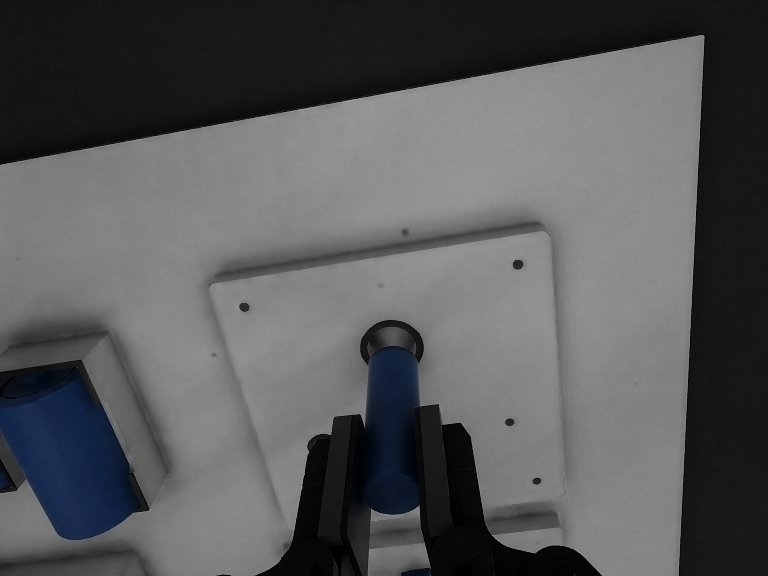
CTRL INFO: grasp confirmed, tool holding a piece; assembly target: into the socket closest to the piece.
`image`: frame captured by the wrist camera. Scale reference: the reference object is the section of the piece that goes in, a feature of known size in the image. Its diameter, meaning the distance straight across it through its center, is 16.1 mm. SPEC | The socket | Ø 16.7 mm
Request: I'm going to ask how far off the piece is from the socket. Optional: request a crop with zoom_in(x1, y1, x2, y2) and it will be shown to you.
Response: zoom_in(250, 320, 480, 550)
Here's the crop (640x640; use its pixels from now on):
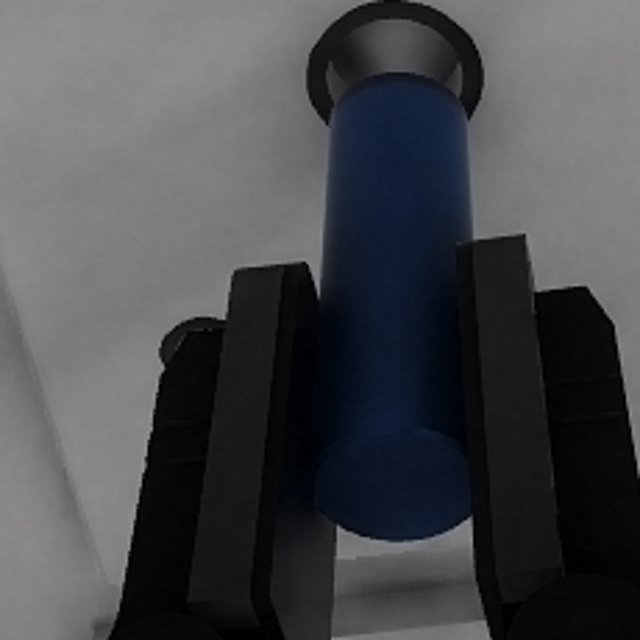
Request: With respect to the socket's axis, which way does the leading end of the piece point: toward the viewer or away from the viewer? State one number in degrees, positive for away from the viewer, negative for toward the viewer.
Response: -9
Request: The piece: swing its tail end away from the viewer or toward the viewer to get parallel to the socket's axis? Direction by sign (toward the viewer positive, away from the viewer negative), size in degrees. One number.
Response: 9
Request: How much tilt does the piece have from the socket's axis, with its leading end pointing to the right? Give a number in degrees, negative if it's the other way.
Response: 0
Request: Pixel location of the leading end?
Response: [398, 123]
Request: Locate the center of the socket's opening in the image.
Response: [394, 79]
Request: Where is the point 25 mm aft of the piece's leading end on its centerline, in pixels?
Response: [397, 281]
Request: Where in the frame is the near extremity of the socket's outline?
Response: [394, 18]
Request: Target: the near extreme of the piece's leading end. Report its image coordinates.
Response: [398, 68]
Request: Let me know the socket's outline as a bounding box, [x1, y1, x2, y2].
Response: [326, 18, 462, 137]
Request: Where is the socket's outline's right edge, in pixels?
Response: [463, 79]
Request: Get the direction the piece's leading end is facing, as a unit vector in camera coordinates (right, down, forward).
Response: [0.02, -0.54, 0.84]
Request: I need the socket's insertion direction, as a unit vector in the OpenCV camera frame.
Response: [0.02, -0.41, 0.91]
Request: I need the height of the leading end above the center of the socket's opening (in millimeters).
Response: 10.9
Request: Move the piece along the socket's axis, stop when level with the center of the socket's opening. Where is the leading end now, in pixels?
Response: [398, 75]
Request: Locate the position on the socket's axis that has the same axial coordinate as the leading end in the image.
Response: [394, 126]
